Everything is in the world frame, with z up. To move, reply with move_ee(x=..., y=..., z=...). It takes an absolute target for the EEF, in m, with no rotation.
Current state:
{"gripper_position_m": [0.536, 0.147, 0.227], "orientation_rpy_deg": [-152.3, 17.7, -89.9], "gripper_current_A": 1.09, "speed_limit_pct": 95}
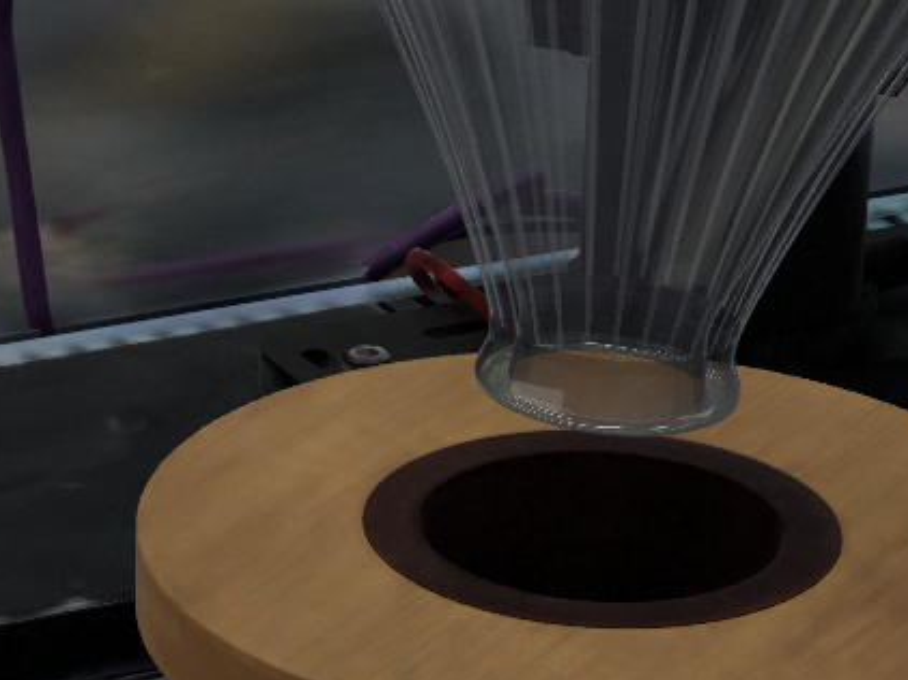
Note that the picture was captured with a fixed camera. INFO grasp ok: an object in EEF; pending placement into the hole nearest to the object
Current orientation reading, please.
[-152.3, 17.7, -89.9]

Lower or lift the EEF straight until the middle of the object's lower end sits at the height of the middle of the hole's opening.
move_ee(x=0.536, y=0.147, z=0.206)
